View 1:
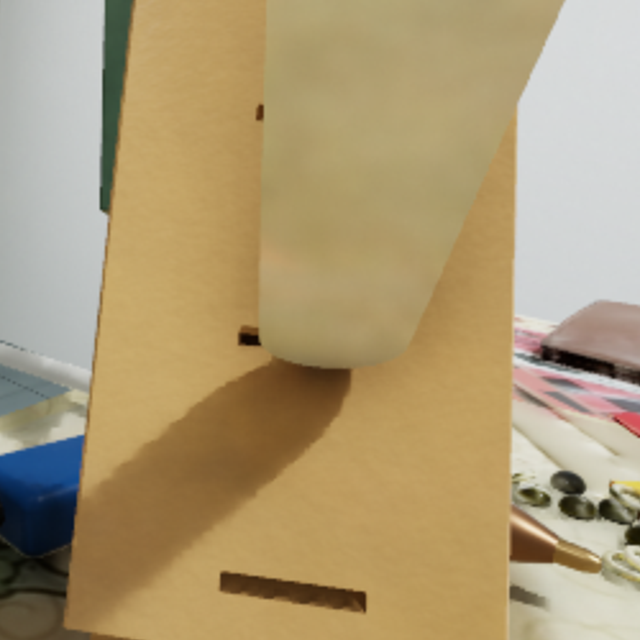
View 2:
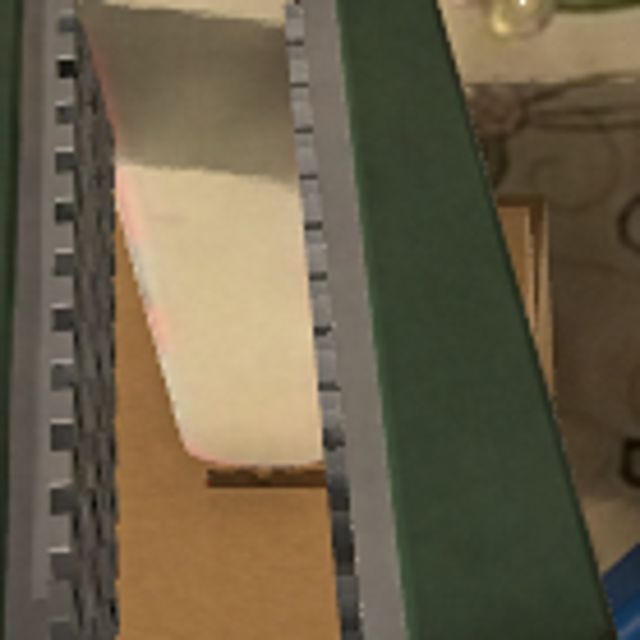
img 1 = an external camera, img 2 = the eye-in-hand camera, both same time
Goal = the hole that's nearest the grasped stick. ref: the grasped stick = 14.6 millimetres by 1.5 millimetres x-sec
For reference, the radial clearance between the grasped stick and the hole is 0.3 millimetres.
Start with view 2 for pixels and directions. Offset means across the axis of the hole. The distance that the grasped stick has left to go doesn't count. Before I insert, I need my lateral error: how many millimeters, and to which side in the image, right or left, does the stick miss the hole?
2 mm, left
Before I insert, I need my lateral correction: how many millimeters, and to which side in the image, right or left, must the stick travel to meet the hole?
2 mm, right
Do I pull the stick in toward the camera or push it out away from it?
Pull it in toward the camera, 2 mm.
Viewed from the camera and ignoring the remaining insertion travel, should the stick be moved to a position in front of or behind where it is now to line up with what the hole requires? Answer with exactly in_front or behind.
in_front
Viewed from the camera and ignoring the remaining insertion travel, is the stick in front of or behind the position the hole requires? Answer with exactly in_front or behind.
behind
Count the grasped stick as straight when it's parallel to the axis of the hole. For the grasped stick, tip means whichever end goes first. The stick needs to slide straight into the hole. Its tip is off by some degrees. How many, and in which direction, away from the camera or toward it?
19 degrees, away from the camera.
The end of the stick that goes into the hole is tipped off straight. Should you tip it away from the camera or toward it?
toward
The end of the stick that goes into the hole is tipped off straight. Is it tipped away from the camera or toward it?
away
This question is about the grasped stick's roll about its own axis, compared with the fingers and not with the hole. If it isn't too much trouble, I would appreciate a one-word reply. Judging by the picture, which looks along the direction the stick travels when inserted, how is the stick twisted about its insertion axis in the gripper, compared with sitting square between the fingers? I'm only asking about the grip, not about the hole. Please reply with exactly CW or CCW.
CW
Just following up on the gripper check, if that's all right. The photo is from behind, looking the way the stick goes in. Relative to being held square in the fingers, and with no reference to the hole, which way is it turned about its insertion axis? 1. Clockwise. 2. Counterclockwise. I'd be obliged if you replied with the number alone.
1
